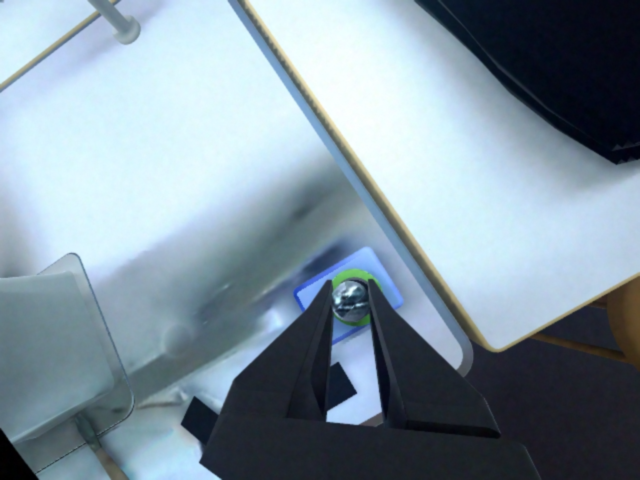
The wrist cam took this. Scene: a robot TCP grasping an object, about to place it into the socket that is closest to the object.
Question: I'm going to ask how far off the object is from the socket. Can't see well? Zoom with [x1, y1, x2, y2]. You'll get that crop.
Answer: [290, 250, 390, 350]
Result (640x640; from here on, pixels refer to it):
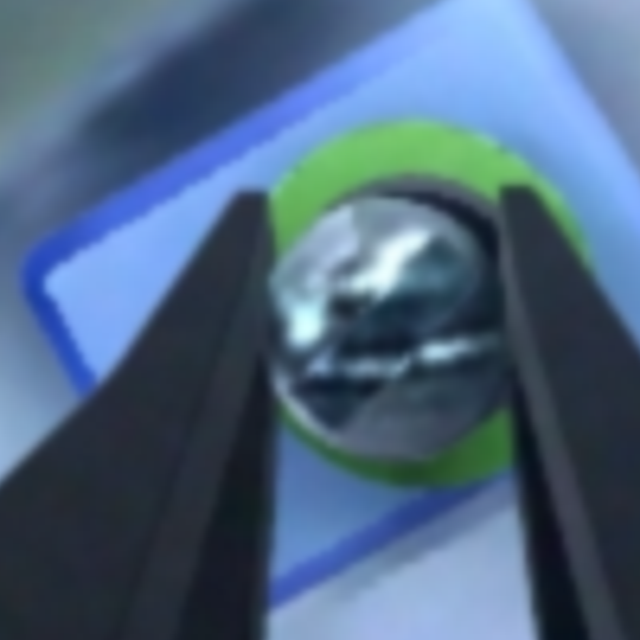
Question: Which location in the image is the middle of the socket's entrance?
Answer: (415, 304)
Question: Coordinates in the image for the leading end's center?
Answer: (388, 318)
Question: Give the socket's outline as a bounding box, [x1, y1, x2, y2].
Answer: [302, 190, 531, 420]
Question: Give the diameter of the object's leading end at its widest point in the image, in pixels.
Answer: 246 px
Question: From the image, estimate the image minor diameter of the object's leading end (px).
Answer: 233 px
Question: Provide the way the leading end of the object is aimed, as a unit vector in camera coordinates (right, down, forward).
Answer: [0.16, 0.15, 0.98]
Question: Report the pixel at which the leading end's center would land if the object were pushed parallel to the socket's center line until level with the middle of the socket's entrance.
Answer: (387, 299)
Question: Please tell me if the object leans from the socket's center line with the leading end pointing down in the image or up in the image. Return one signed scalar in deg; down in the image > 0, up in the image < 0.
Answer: 3
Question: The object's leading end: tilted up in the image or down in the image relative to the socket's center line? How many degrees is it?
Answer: Down, 3 deg
